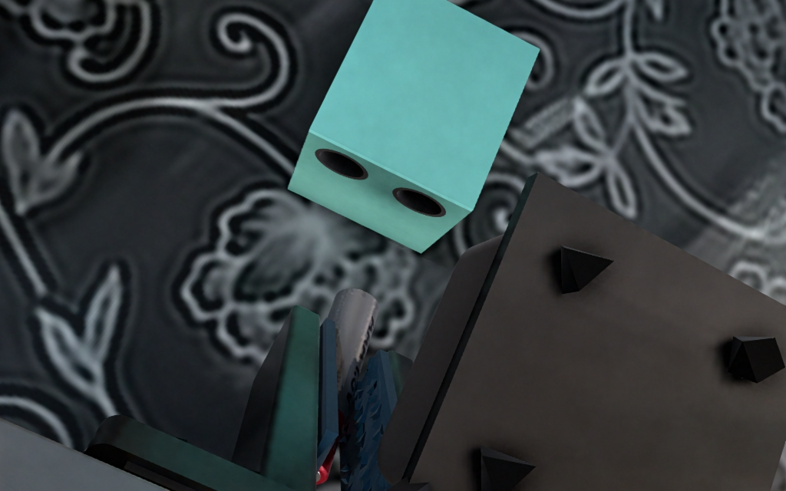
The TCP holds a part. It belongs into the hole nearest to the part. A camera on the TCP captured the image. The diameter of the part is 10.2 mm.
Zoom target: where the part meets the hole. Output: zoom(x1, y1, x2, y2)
zoom(220, 110, 530, 420)
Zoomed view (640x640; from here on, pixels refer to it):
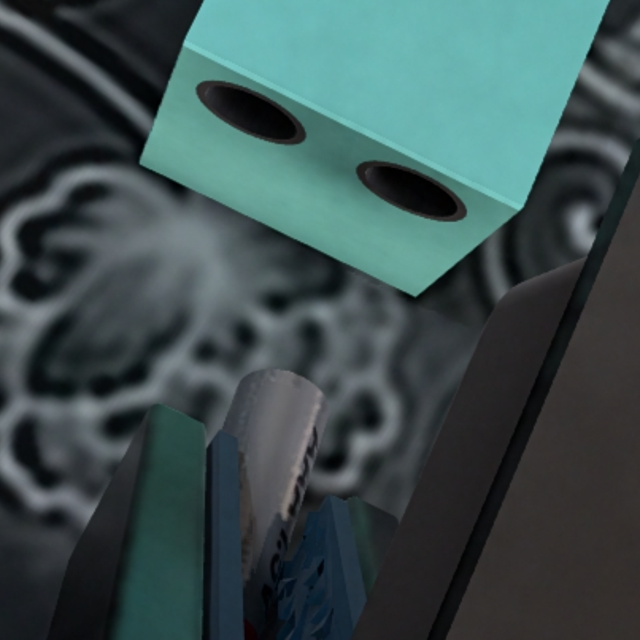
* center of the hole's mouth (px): [411, 191]
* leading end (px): [284, 397]
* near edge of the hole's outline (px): [418, 175]
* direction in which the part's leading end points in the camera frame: [0.22, -0.69, 0.69]
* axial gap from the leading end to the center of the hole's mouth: 28.4 mm
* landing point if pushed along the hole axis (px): [384, 171]
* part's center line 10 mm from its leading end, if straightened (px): [246, 481]

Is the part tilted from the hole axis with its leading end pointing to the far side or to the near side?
far side

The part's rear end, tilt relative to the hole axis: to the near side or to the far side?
near side

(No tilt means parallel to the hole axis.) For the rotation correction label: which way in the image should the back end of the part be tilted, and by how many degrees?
Left, 5°

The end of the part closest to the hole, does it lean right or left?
It leans left.

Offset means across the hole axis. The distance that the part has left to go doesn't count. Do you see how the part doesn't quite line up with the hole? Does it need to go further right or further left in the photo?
It needs to go further right.

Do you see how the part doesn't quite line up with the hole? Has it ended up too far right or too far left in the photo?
It's ended up too far left.

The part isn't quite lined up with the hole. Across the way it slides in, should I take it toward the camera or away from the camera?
away

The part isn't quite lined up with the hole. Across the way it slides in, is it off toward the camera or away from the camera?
toward
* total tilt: 27°
